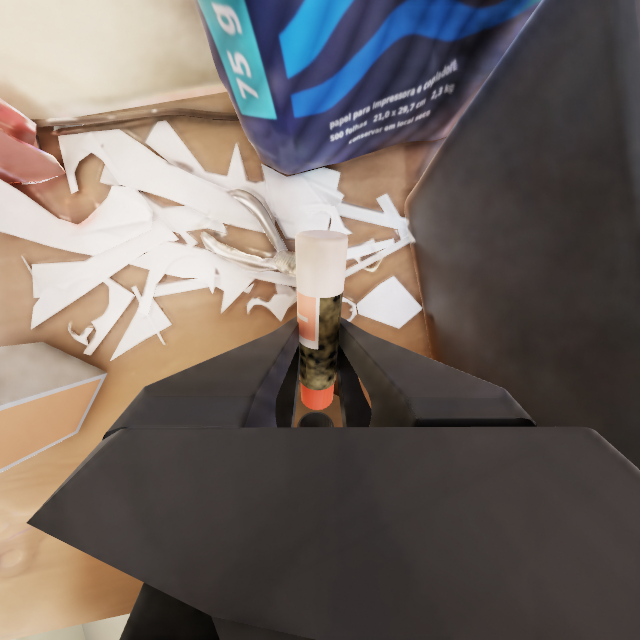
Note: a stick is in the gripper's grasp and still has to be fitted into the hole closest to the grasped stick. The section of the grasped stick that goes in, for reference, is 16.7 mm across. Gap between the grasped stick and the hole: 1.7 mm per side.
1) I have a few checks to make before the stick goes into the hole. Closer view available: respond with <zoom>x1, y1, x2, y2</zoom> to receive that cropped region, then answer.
<zoom>150, 320, 390, 560</zoom>
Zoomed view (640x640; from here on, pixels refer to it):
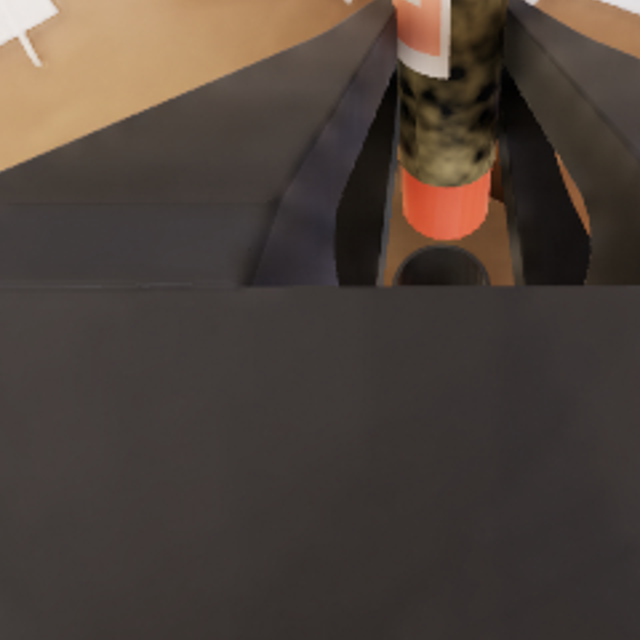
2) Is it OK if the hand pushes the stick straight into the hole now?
No. Shift the stick 2.3 mm further from the camera. Then slide it straight in.
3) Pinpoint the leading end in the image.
[445, 206]
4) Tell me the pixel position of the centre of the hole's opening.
[441, 286]
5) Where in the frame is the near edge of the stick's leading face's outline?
[444, 242]
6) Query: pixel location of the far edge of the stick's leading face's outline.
[446, 174]
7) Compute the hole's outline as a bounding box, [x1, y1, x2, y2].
[396, 247, 486, 330]
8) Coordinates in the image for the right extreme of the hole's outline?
[486, 287]
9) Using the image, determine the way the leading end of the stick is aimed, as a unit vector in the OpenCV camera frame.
[-0.03, 0.86, 0.51]
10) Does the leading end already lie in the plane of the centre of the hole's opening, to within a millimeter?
No
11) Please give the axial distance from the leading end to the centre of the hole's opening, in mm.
29.4
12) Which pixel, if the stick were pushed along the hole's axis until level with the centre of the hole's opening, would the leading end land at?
[442, 296]
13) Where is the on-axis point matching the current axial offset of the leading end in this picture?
[443, 197]
